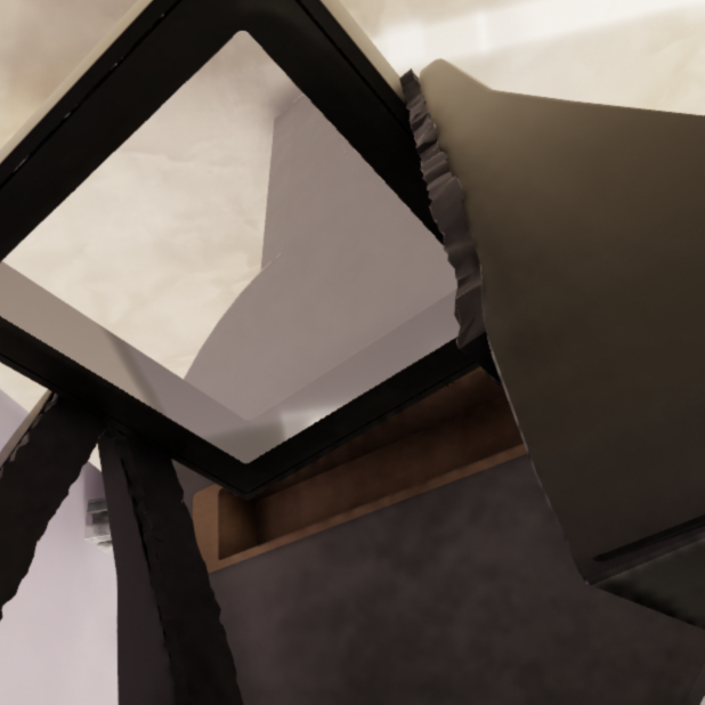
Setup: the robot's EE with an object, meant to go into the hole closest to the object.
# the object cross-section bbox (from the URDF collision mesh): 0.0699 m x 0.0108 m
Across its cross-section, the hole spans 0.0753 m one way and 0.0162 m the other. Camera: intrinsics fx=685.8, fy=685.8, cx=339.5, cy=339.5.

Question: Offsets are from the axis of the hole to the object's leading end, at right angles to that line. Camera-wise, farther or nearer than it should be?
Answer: Nearer
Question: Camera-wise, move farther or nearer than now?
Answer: Farther
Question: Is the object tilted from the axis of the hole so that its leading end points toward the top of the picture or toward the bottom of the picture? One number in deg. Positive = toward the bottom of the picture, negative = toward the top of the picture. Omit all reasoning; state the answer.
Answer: 7
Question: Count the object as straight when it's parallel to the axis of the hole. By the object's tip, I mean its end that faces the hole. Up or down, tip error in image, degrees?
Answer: Down 7°
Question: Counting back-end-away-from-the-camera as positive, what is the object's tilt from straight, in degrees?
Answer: 8 degrees
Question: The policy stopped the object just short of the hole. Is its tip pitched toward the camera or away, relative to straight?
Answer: Its tip is pitched toward the camera.
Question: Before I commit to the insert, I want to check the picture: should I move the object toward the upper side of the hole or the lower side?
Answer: Move it toward the lower side in the picture.
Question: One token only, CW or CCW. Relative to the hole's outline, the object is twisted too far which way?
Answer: CCW
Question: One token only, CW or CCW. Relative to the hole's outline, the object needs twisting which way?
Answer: CW
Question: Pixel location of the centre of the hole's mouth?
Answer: (352, 468)
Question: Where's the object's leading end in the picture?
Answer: (387, 395)
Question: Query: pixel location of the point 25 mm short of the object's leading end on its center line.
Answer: (291, 317)
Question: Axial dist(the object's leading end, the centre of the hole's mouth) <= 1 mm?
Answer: No
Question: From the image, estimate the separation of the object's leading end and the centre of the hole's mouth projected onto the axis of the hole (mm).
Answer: 11.0
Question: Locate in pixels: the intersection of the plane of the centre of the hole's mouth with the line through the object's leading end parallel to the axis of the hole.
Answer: (420, 415)
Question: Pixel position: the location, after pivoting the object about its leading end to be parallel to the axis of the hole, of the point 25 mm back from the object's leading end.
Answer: (293, 340)
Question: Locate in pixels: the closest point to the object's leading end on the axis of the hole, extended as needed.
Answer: (316, 452)
